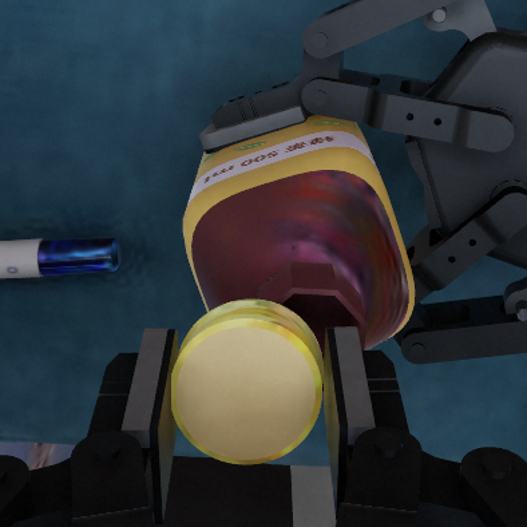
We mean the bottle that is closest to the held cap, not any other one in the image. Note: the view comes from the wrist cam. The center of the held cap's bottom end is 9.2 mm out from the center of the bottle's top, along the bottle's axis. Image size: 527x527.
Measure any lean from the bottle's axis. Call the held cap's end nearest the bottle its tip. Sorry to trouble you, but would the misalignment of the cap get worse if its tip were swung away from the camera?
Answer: Yes

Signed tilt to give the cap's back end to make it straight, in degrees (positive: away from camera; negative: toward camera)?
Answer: +12.3°

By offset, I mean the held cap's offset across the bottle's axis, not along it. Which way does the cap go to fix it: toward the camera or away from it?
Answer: Toward the camera, 3 mm.

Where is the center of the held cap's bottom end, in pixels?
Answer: (250, 369)

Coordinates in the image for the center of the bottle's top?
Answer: (311, 340)

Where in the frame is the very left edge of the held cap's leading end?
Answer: (177, 373)

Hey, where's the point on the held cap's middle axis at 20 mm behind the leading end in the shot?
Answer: (248, 390)

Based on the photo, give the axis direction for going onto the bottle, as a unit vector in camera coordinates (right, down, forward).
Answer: [-0.05, -0.23, 0.97]

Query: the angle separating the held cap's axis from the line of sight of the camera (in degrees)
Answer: 12.2°

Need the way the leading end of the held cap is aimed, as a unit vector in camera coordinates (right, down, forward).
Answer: [-0.05, -0.02, 1.00]

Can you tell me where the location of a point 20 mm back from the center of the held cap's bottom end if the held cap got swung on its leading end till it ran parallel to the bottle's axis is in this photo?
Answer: (248, 410)

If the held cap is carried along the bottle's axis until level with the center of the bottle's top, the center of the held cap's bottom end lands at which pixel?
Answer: (251, 353)

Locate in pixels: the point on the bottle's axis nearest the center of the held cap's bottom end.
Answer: (312, 356)

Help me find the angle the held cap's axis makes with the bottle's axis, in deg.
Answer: 12.3°
